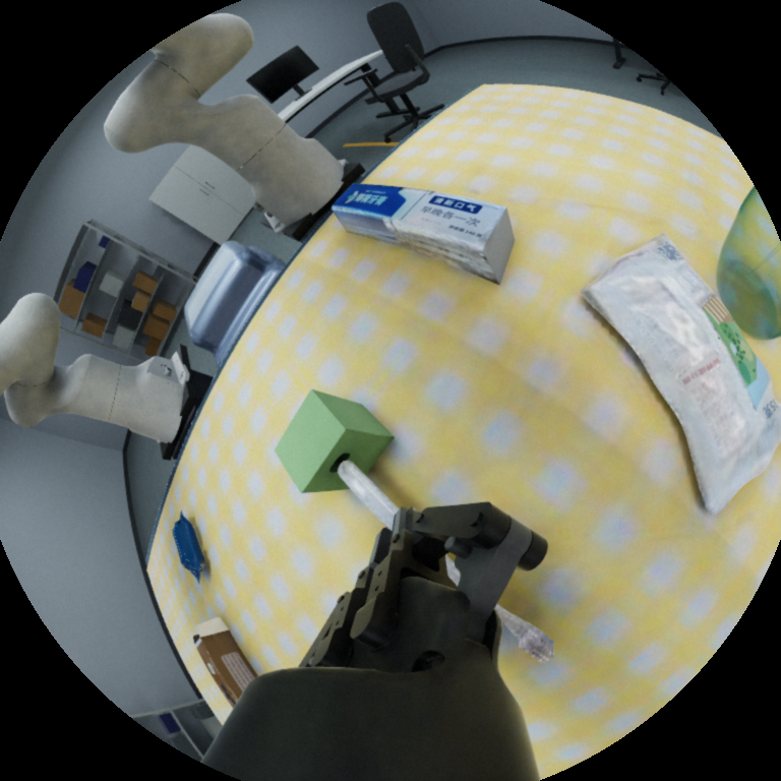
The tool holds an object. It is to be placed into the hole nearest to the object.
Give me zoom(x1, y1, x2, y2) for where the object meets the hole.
zoom(290, 430, 400, 540)
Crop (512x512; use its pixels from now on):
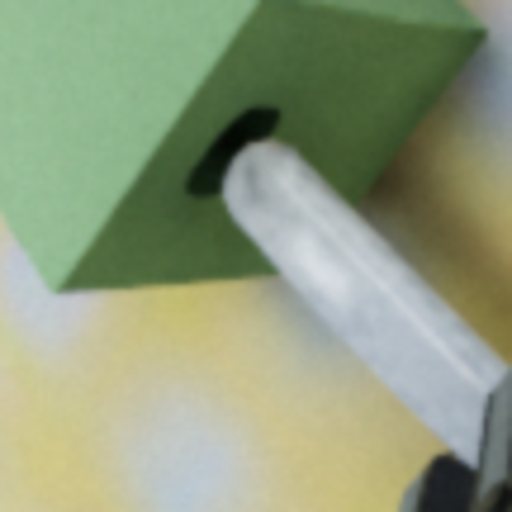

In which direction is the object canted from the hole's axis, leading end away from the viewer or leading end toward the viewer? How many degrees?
3° toward

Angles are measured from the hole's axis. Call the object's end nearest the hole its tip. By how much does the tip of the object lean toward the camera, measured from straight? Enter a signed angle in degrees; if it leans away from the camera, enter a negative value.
3°
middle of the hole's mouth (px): [232, 152]
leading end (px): [239, 155]
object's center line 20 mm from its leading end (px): [321, 248]
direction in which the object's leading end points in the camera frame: [-0.67, -0.57, 0.47]
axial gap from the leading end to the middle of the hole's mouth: 1 mm
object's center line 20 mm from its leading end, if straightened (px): [315, 249]
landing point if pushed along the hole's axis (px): [235, 150]
